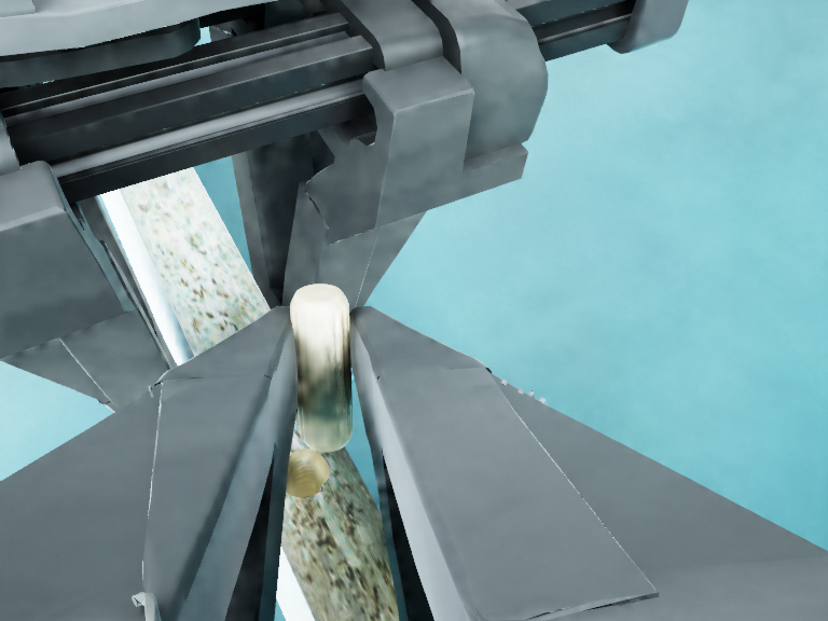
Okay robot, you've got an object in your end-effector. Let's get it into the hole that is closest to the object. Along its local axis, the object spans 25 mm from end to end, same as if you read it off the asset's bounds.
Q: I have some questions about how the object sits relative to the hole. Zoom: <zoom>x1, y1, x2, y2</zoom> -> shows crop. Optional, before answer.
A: <zoom>180, 240, 490, 550</zoom>
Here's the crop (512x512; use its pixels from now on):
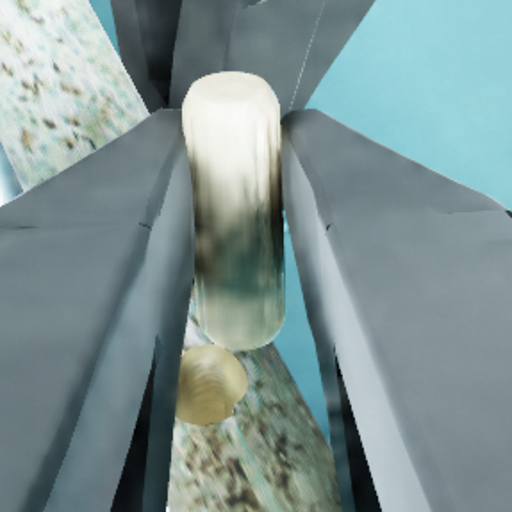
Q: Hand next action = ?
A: Tilt the object's tail end 24.9° to the near side, pivoting on its leading end. Shift the object 3.7 mm left. Then slide it straight in.
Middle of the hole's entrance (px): [205, 383]
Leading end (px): [242, 331]
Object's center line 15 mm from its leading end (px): [235, 188]
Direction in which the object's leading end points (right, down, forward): [-0.01, 0.89, 0.46]
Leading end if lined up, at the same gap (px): [201, 339]
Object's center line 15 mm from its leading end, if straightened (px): [239, 242]
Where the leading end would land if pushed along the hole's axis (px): [244, 376]
